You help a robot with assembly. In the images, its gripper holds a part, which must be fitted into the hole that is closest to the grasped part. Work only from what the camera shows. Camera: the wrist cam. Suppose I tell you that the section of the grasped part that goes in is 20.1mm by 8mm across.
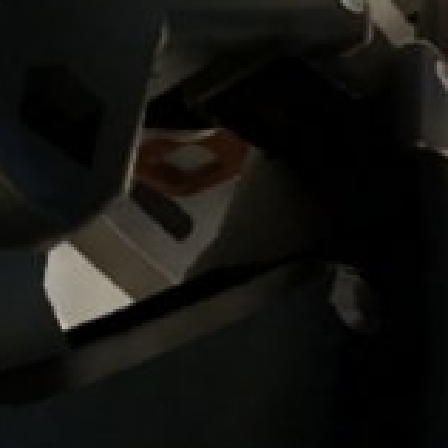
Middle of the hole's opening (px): (163, 209)
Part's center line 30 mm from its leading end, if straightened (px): (217, 146)
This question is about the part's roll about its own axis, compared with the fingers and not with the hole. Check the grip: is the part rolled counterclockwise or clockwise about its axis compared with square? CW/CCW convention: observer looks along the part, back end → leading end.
Counterclockwise
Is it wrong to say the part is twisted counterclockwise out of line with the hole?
No
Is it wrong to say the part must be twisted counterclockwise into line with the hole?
Yes
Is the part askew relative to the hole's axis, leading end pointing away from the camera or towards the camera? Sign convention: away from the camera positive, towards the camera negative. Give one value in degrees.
-1
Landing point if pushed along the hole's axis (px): (133, 180)
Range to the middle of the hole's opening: 20.6 cm
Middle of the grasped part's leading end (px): (148, 174)
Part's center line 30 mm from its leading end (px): (218, 146)
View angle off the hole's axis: 36°
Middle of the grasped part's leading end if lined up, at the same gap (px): (179, 204)
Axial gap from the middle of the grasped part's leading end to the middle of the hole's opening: 7.9 mm
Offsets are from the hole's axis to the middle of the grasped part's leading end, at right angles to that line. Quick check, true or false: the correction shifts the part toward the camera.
False
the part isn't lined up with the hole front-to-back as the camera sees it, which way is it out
forward, toward the camera
